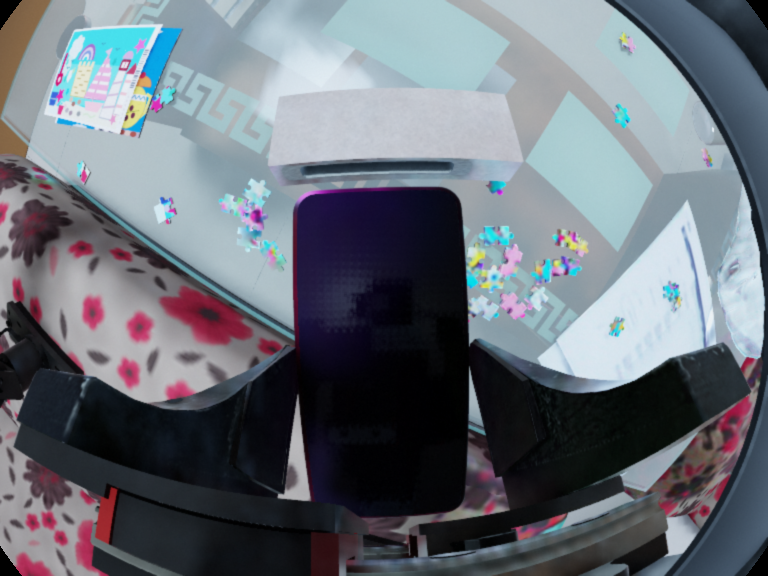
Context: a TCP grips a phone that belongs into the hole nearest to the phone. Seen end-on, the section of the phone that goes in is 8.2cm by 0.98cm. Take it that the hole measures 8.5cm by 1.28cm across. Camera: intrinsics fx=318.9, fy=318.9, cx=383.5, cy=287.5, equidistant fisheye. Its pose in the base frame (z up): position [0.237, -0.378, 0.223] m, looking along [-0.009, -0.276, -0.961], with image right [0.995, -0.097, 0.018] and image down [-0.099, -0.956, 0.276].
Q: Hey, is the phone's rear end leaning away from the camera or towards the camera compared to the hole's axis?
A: Away
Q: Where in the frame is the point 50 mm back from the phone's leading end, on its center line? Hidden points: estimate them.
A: (380,291)
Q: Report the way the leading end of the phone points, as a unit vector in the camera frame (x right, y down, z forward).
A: [-0.03, -1.00, 0.05]
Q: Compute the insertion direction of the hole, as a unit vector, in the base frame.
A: [0.06, 0.90, -0.44]
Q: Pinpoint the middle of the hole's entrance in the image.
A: (377,168)
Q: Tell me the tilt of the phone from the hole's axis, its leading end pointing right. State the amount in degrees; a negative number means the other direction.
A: 0.2
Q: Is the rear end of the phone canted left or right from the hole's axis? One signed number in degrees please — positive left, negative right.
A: 0.2
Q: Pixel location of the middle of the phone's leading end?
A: (377,188)
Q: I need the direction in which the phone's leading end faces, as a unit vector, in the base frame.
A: [0.07, 0.94, -0.32]
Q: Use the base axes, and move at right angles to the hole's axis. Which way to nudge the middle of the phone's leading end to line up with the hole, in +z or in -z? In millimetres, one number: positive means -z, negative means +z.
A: 11.4
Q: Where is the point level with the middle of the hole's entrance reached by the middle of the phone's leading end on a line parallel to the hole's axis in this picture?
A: (376,155)
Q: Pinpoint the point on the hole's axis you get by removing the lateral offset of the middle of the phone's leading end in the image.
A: (378,199)
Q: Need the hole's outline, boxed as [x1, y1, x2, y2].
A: [300, 161, 453, 177]
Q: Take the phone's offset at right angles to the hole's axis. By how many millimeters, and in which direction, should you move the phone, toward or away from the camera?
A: 12.7 mm away from the camera
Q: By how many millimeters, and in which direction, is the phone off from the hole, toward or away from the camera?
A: 12.7 mm toward the camera
